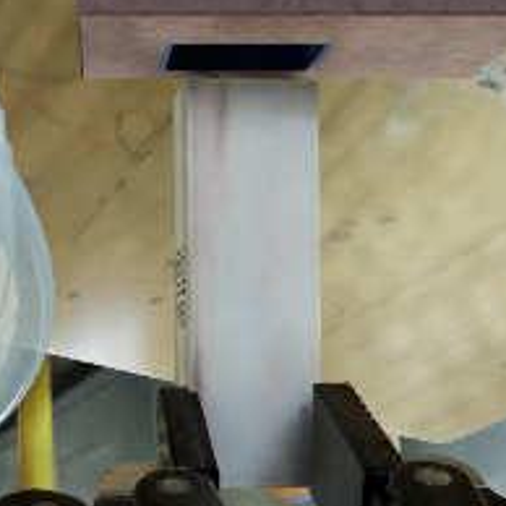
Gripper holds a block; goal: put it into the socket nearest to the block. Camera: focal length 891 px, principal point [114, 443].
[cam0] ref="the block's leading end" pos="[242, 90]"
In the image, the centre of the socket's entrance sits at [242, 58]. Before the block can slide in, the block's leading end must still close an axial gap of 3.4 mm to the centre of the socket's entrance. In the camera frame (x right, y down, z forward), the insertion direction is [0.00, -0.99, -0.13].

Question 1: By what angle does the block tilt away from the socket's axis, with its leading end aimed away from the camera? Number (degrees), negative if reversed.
5
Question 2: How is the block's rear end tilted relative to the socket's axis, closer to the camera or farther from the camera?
closer
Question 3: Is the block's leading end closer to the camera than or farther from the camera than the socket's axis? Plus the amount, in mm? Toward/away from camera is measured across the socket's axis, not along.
farther, 8.4 mm
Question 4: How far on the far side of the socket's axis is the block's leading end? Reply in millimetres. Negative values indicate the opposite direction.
8.4
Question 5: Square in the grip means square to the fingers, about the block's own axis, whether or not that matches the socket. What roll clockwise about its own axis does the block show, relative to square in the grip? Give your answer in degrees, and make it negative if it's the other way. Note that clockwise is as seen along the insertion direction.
7
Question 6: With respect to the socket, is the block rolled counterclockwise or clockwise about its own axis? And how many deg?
clockwise, 7°
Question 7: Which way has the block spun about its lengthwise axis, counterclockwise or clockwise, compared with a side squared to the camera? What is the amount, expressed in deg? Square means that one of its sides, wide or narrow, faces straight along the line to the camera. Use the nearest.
clockwise, 16°
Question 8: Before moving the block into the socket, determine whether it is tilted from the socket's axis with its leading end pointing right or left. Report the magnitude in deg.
left, 1°
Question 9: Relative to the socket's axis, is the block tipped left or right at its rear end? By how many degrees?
right, 1°
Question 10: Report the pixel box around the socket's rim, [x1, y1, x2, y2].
[165, 44, 327, 70]
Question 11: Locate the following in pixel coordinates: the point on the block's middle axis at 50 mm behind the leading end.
[245, 355]
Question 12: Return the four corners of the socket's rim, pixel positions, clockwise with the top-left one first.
[172, 44], [327, 44], [306, 70], [165, 70]
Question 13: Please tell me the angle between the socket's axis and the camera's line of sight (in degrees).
74°
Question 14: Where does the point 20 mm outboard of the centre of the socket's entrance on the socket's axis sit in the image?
[241, 173]
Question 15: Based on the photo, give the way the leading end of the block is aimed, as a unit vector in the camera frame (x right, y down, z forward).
[-0.02, -1.00, -0.05]
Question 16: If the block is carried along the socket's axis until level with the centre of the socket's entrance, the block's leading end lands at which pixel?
[243, 71]
